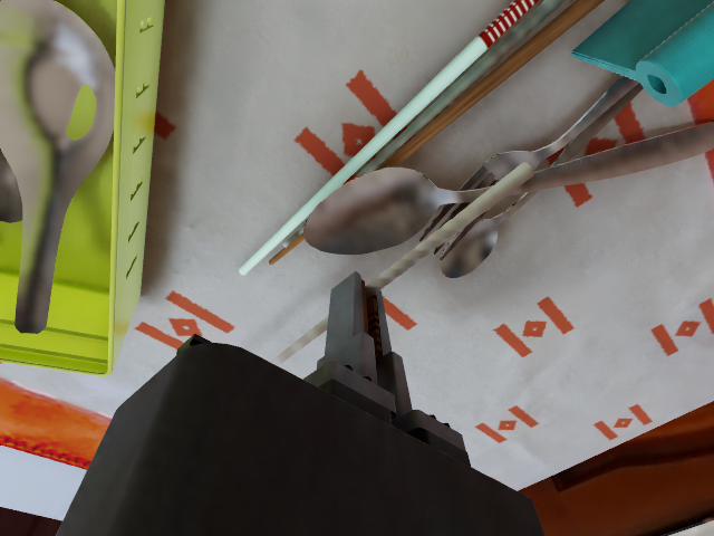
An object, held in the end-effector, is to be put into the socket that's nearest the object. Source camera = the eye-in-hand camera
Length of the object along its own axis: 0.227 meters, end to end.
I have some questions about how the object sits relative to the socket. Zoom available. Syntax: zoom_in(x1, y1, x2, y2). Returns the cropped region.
zoom_in(450, 0, 710, 260)
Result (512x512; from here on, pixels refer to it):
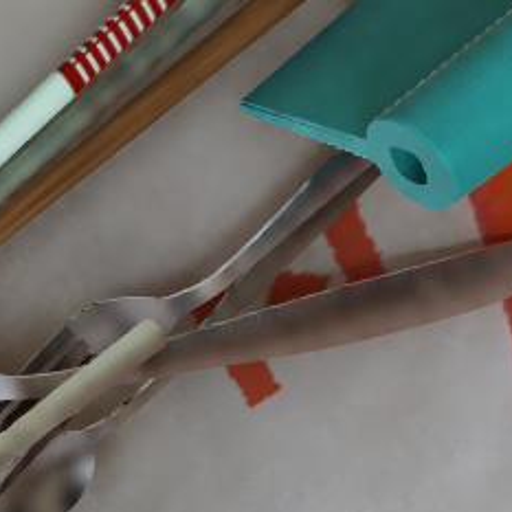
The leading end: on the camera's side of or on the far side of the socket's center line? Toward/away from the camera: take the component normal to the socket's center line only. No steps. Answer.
Far side
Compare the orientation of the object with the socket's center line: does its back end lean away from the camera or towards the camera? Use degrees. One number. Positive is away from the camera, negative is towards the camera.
0
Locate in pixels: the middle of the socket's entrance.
[408, 165]
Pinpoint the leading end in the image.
[159, 329]
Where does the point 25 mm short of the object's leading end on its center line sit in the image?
[45, 415]
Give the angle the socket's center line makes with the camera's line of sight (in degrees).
70 deg
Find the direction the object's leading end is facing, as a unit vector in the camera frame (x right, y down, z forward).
[0.72, -0.58, -0.37]
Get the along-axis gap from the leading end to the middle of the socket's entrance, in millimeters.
42.2 mm
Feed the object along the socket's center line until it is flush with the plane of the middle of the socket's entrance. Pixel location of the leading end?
[386, 152]
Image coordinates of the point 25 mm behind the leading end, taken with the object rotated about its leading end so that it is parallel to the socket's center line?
[46, 417]
